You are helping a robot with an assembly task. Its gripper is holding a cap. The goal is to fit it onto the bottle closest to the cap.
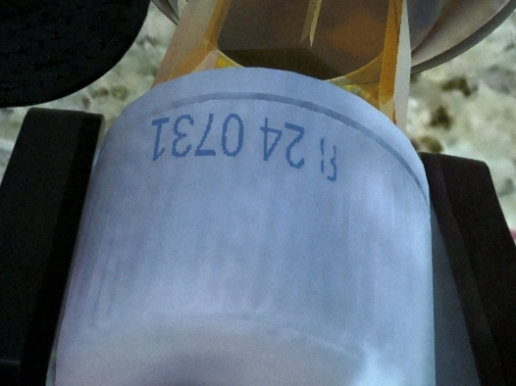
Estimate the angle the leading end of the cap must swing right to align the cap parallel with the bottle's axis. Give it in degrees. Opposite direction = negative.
5

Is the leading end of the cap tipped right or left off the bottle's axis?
left

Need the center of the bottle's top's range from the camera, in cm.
10.8 cm

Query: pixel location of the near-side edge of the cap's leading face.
(293, 70)

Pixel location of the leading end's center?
(260, 191)

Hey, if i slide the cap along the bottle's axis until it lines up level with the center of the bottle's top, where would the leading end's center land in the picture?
(273, 142)

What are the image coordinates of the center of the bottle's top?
(273, 141)

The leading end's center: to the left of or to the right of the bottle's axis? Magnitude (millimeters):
0.0 mm

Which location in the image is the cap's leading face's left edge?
(95, 160)

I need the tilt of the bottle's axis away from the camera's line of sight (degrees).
39

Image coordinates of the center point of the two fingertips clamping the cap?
(242, 212)

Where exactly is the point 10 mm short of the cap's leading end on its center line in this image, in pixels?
(249, 280)

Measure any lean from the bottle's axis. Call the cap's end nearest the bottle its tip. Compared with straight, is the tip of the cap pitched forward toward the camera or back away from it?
The tip is pitched forward toward the camera.

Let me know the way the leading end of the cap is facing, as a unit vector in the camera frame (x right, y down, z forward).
[0.11, -0.62, 0.78]
